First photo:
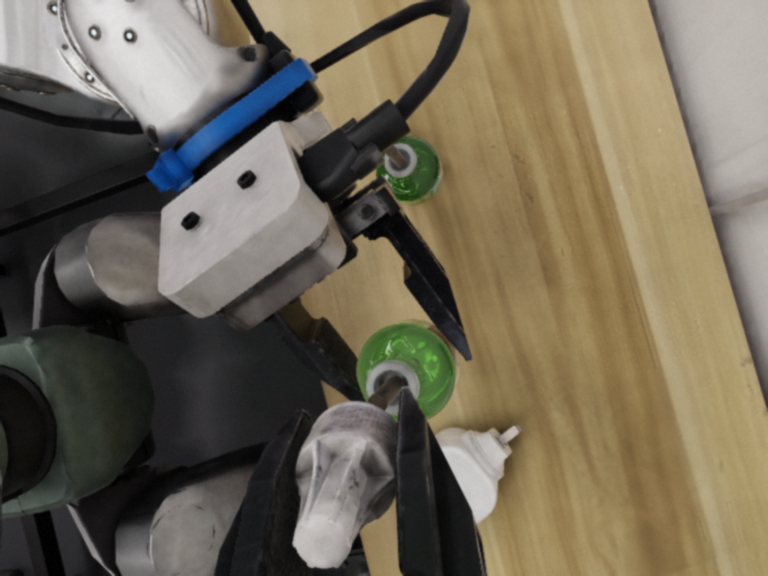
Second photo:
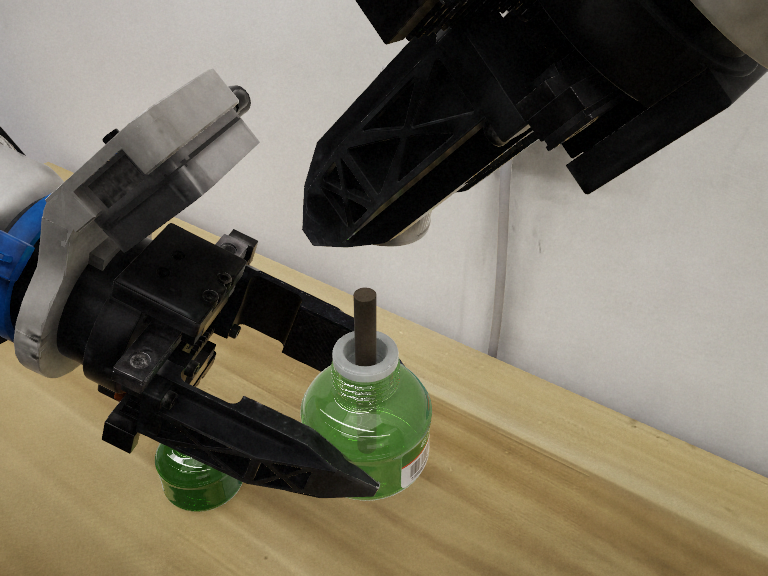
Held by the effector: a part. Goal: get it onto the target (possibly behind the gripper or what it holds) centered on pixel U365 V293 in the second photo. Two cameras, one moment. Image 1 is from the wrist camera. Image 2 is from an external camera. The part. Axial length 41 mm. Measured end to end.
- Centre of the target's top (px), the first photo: (377, 404)
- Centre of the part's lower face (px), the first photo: (357, 447)
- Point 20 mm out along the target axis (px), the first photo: (361, 421)
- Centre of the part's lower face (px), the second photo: (378, 215)
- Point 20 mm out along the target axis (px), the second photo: (364, 238)
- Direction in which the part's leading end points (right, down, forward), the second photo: [-0.17, 0.76, 0.63]
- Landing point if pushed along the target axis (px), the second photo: (378, 299)
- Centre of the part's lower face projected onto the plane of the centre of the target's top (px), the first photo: (381, 417)
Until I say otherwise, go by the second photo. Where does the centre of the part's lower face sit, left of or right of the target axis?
Right
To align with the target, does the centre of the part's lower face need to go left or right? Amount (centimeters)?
Left, 0.40 cm
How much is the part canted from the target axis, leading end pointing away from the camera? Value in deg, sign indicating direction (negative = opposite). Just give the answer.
2
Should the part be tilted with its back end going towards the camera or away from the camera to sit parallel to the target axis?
Away
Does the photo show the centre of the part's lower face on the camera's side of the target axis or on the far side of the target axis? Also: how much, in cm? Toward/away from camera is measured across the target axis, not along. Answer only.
Camera's side, 0.25 cm
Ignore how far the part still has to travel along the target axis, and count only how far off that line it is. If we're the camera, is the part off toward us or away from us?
toward us
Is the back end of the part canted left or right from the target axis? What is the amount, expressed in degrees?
Right, 9 deg
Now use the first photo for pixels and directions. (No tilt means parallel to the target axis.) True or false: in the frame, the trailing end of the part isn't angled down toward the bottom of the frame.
False
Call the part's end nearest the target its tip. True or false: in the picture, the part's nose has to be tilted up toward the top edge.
False
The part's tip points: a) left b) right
a
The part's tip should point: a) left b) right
b
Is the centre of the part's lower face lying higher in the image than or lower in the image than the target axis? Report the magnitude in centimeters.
Lower, 0.45 cm
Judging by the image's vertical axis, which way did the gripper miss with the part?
Down
